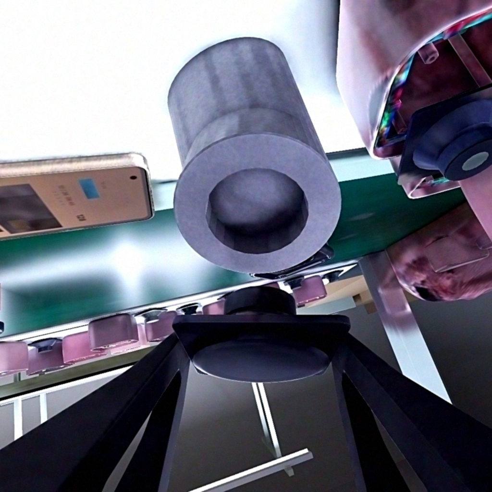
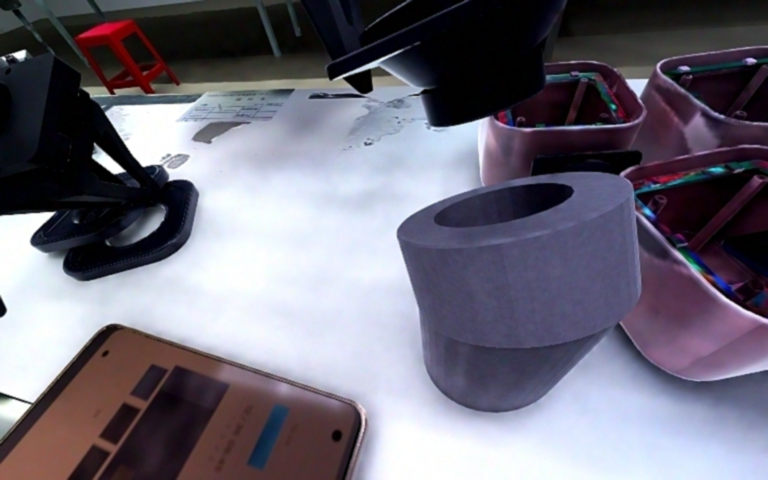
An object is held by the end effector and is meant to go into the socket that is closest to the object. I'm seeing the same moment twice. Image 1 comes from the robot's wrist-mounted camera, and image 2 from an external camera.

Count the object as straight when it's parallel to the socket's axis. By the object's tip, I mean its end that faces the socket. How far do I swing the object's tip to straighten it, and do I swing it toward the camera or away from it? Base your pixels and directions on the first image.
12°, away from the camera
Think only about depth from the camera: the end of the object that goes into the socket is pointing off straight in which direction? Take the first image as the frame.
Toward the camera
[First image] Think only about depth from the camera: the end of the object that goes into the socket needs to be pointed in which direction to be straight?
Away from the camera
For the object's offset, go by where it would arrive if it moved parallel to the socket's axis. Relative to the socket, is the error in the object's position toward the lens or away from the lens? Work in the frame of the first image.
Away from the lens
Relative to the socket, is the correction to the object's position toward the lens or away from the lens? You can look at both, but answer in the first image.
Toward the lens
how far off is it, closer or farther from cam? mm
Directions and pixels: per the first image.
farther, 21 mm
